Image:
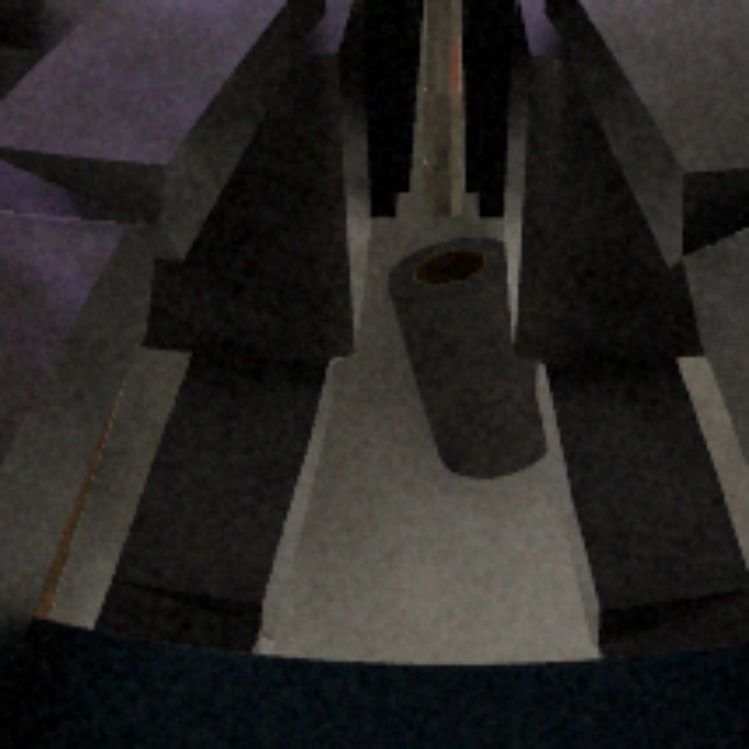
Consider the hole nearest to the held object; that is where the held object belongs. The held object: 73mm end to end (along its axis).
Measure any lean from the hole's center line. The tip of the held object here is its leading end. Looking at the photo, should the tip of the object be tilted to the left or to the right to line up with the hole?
To the right.

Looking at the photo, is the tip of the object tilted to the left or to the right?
To the left.

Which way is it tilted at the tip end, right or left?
left

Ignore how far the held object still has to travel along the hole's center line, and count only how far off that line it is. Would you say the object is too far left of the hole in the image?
No
